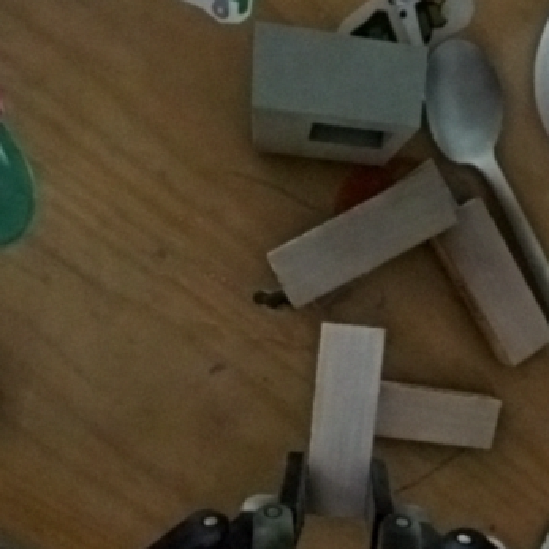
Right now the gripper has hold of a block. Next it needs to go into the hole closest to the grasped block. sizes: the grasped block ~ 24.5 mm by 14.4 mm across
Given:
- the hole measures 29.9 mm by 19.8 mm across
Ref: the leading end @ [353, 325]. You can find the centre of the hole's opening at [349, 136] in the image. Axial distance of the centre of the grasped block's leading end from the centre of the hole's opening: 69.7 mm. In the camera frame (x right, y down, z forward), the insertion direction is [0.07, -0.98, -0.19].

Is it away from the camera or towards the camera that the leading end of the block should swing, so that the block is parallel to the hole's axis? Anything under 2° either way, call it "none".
towards

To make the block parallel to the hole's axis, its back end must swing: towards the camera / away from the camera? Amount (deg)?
away, 4°

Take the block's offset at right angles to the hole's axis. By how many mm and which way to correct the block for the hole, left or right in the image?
7.2 mm left

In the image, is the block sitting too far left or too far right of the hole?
Right

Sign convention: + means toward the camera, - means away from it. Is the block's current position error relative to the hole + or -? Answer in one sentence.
The error is +.

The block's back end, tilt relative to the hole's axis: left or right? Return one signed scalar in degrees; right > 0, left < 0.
-1

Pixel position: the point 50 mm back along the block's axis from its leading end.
[340, 450]

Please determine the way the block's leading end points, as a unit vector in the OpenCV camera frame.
[0.10, -0.99, -0.12]

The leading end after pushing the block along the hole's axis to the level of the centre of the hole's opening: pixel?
[369, 133]

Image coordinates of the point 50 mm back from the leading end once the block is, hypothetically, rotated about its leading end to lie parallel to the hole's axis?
[343, 447]
